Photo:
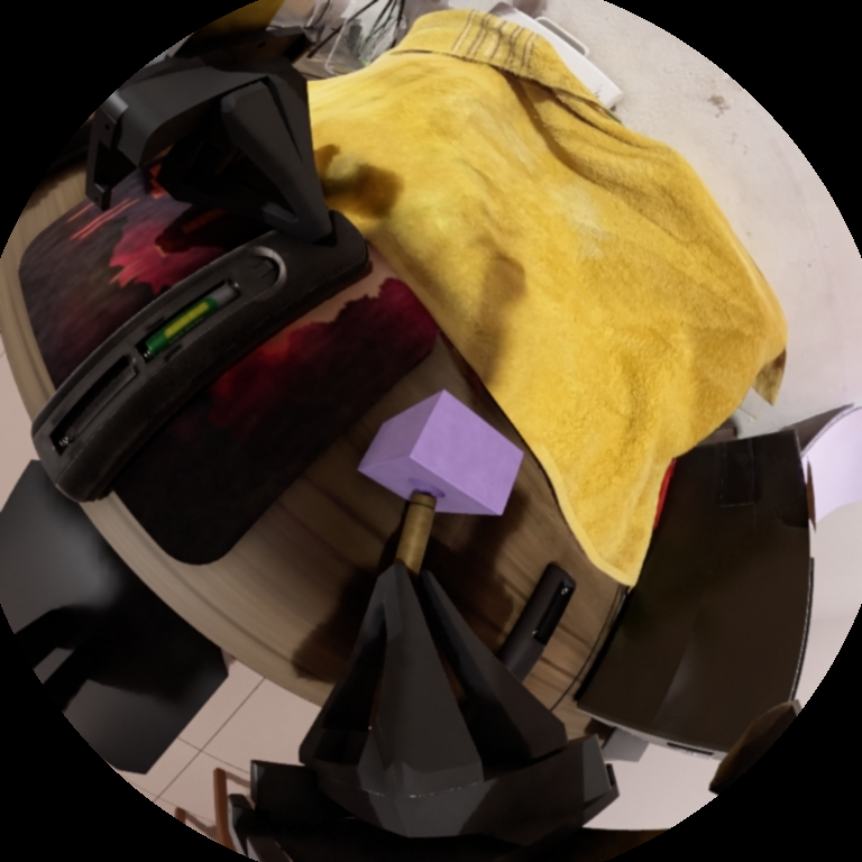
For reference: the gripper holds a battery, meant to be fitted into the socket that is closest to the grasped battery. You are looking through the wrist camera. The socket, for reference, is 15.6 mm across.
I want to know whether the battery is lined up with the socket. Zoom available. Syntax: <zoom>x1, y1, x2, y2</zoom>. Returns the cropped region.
<zoom>350, 450, 490, 590</zoom>
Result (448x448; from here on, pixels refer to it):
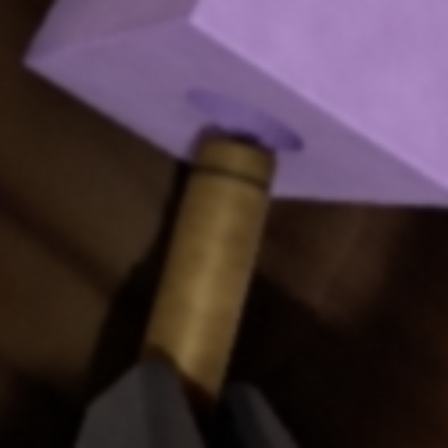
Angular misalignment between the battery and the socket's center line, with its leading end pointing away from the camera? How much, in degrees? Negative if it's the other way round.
0
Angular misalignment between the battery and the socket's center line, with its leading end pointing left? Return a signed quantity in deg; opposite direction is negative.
+10
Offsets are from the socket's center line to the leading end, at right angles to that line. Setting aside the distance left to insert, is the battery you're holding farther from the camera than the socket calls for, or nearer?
Farther
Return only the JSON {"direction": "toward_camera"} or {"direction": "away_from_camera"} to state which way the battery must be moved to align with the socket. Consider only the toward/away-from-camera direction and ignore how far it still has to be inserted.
{"direction": "toward_camera"}
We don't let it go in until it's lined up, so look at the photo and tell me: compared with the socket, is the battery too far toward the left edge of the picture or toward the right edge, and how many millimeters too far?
Toward the right edge, 0.7 mm
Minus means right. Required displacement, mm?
0.7 mm
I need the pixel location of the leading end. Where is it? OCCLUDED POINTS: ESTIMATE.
[241, 141]
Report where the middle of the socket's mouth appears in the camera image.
[244, 121]
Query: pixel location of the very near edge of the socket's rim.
[251, 105]
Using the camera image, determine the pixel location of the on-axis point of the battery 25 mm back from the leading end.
[189, 334]
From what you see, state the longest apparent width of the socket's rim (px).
129 px
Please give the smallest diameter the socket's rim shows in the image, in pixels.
32 px
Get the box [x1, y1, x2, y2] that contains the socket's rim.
[186, 88, 303, 151]
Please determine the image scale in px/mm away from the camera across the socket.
2.1
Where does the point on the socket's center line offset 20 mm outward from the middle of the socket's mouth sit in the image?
[173, 269]
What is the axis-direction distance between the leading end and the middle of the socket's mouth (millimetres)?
1.3 mm
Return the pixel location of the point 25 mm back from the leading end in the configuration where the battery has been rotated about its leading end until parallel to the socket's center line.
[154, 321]
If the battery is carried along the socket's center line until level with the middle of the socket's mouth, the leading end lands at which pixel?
[245, 132]
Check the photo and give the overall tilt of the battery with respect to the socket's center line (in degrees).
10°
